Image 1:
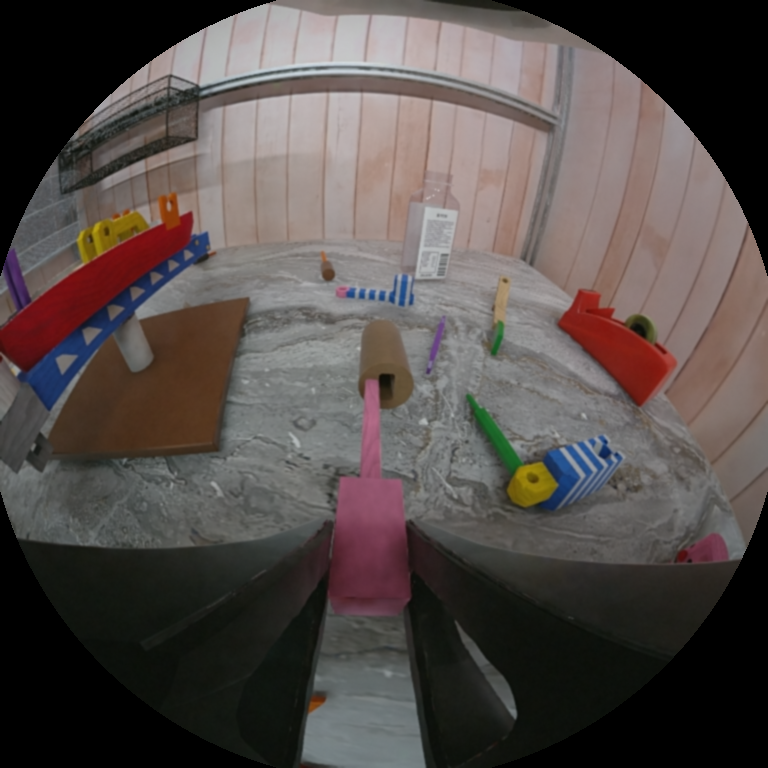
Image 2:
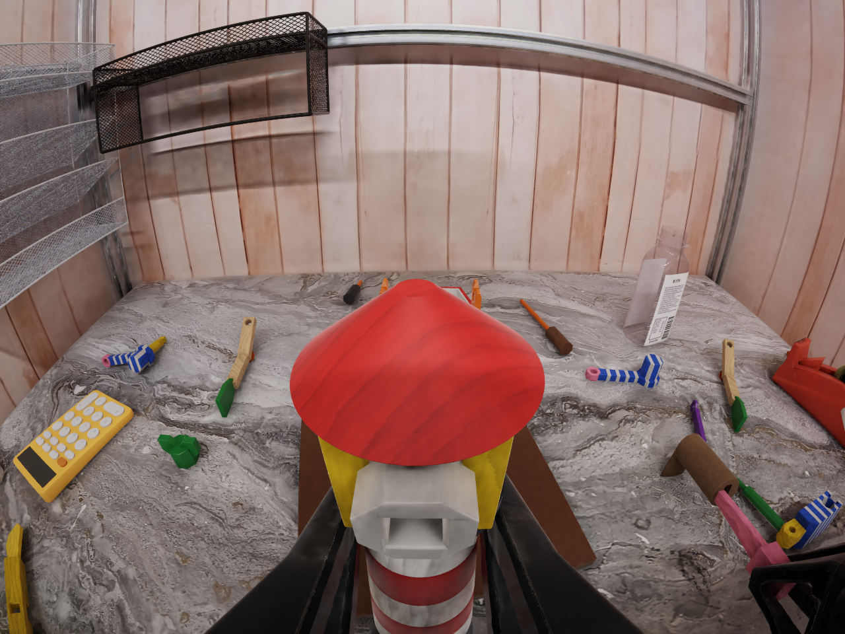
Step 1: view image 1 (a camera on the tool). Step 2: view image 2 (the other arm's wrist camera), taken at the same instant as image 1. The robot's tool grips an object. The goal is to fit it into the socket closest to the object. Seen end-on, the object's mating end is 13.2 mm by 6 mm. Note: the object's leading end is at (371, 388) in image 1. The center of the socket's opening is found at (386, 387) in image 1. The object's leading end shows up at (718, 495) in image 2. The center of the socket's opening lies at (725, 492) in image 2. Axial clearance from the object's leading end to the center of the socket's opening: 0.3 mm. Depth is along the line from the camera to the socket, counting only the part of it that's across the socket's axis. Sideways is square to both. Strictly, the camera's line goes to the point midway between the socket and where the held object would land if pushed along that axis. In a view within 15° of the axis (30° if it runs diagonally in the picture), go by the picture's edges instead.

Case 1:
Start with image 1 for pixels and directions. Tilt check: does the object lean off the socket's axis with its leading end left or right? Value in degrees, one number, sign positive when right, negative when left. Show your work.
Leading end at (371, 388)
50 mm back along its center line: (369, 472)
If it were straight, that would be at (373, 474)
The difference has a component of 4.0 px left
At about 3.22 px/mm, that's 4.0 / 3.22 = 1.2 mm
Its back end leans asin(1.2 / 50) = 1° that way, so its leading end points right
Answer: +1
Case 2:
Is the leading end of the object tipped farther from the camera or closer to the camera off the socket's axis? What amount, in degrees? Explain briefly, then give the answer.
If it were straight, the object would be seen about 32° from end-on
It's seen about 31° from end-on
Its back end leans 32 - 31 = 1° closer to the camera, so its leading end points farther from the camera
Answer: 1 deg farther
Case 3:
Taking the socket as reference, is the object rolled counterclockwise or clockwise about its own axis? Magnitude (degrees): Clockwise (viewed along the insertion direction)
2 deg clockwise
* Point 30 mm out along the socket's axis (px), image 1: (390, 430)
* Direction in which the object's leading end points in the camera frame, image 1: [-0.02, -0.51, 0.86]
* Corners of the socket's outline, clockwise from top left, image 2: (725, 485), (732, 484), (725, 499), (718, 501)
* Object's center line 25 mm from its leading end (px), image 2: (735, 518)
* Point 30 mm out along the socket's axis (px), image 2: (746, 520)
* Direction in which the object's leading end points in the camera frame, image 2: [0.06, -0.30, 0.95]
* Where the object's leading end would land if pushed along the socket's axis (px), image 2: (718, 494)
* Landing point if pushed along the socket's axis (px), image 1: (371, 387)
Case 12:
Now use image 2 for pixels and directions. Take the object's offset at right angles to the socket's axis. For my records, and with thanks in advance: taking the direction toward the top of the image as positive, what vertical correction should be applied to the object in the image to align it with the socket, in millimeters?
+4.7 mm
